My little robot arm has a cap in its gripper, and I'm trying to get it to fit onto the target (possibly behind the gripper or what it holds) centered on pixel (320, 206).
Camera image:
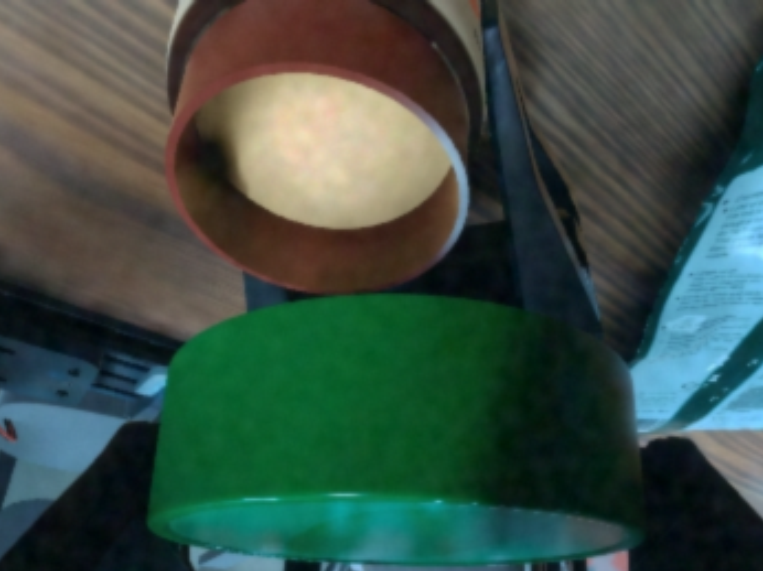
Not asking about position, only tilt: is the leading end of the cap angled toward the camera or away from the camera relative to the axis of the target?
toward
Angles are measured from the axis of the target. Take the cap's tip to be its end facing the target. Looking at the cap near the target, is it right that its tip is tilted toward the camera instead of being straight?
Yes
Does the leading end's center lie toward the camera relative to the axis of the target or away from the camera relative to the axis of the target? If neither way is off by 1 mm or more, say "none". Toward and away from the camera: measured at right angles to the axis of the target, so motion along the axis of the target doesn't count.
toward
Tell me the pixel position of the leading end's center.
[398, 411]
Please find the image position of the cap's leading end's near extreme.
[436, 294]
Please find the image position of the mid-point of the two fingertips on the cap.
[398, 457]
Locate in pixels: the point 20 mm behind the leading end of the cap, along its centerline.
[395, 541]
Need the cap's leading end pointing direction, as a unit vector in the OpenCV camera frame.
[0.02, -0.94, 0.33]
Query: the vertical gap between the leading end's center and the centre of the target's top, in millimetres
47.9 mm
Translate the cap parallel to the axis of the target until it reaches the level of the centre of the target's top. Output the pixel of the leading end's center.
[405, 179]
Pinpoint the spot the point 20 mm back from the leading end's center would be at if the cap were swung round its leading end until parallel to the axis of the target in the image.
[394, 540]
